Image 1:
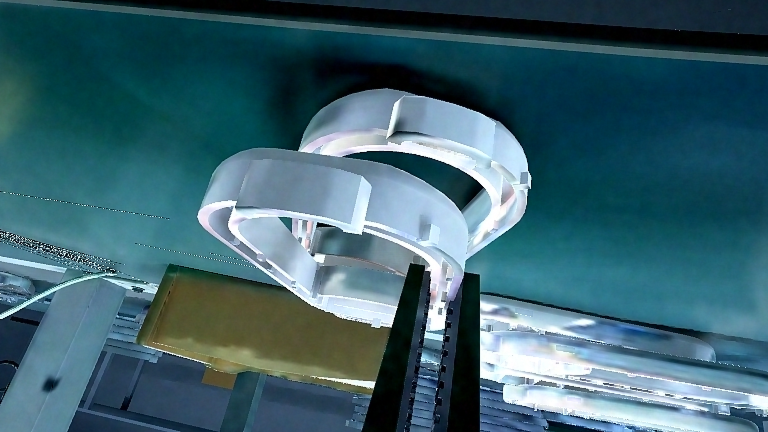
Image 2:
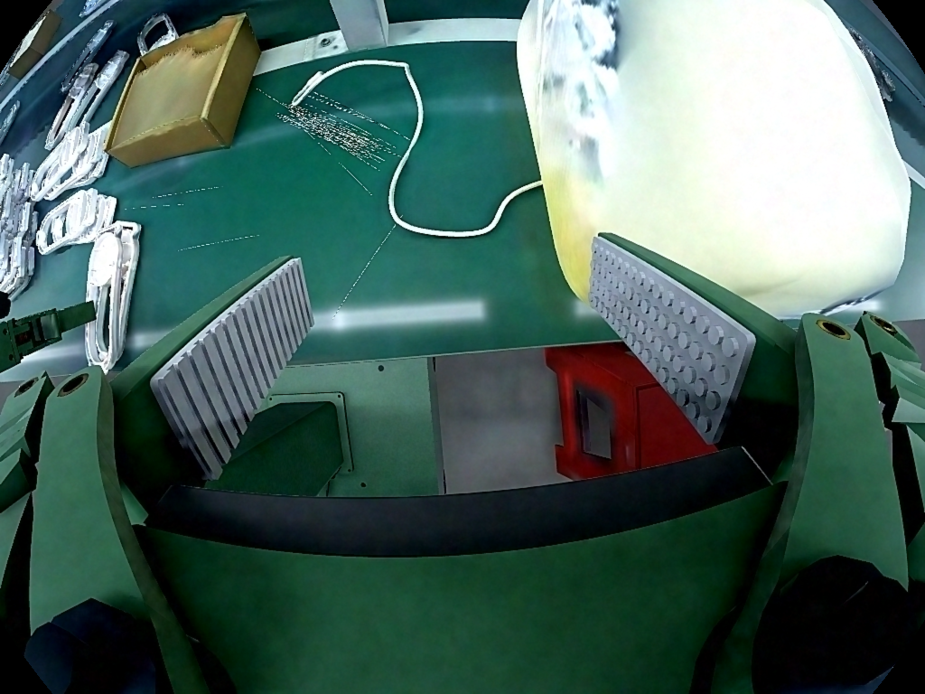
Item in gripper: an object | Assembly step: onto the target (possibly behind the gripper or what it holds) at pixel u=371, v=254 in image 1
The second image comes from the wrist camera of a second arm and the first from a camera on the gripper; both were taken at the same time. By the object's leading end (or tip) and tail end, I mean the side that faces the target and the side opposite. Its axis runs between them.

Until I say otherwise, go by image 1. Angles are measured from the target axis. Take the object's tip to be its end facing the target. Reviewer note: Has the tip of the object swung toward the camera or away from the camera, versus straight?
The tip has swung 4° toward the camera.
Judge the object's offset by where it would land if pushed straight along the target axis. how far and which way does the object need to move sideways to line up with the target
0.9 mm right
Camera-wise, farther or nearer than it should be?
Nearer
